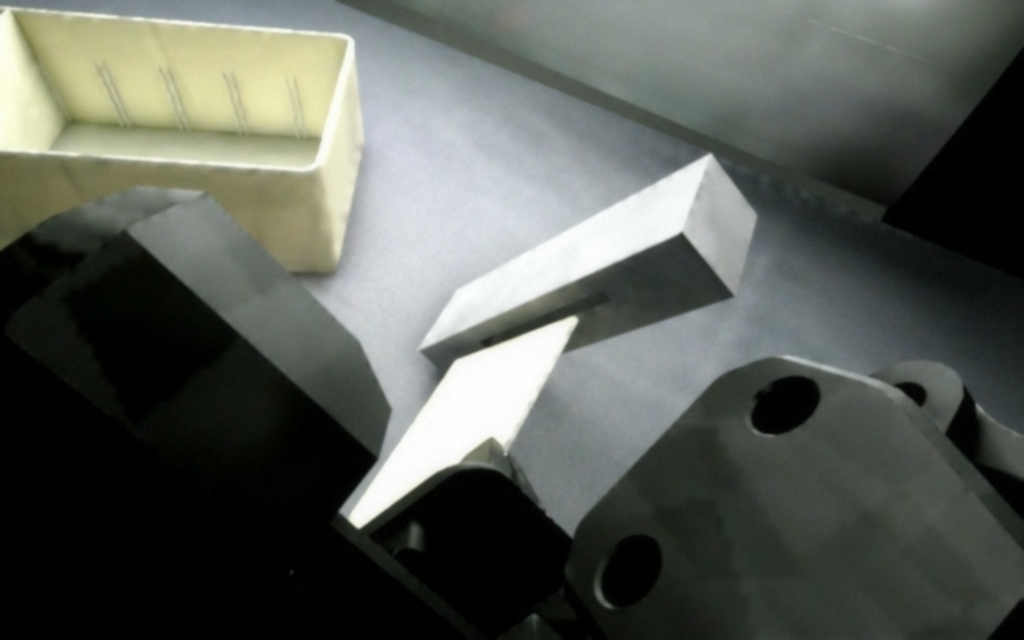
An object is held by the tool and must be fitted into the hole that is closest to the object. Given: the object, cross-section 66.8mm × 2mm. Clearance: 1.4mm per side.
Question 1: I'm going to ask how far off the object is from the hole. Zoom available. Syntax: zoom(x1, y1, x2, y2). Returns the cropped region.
zoom(380, 240, 710, 570)
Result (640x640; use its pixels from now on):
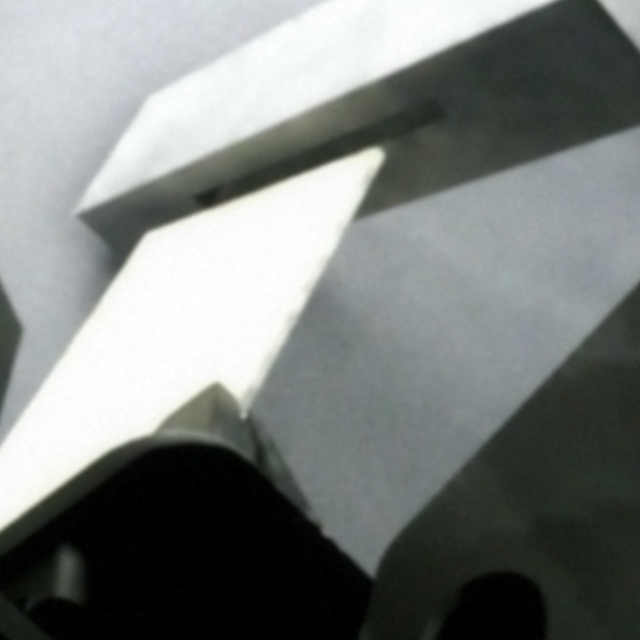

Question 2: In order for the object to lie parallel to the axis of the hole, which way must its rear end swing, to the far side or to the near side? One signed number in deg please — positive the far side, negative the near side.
2

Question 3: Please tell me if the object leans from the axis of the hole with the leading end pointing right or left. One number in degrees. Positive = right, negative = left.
2

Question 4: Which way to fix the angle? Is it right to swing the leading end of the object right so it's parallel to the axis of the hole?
no

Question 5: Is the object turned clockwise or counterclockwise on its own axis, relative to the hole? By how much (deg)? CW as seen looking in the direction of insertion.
1° clockwise

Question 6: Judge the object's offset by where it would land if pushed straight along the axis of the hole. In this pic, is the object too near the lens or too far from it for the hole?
Too far

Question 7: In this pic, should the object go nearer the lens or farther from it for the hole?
Nearer

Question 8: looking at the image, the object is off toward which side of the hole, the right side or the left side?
the left side

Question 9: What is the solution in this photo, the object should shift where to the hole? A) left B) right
B
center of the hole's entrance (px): (307,161)
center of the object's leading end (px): (254,198)
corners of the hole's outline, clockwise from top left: (192,197), (432,97), (450,116), (207,211)
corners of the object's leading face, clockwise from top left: (148,233), (376,147), (383,156), (155,239)
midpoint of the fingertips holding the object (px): (203,416)
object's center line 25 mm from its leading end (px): (194,294)
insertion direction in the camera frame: [0.39, -0.70, 0.60]
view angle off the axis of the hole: 52°
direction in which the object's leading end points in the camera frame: [0.42, -0.66, 0.62]
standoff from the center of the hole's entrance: 11.5 mm
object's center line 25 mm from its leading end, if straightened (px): (198,299)
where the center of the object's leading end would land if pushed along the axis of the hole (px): (277,156)
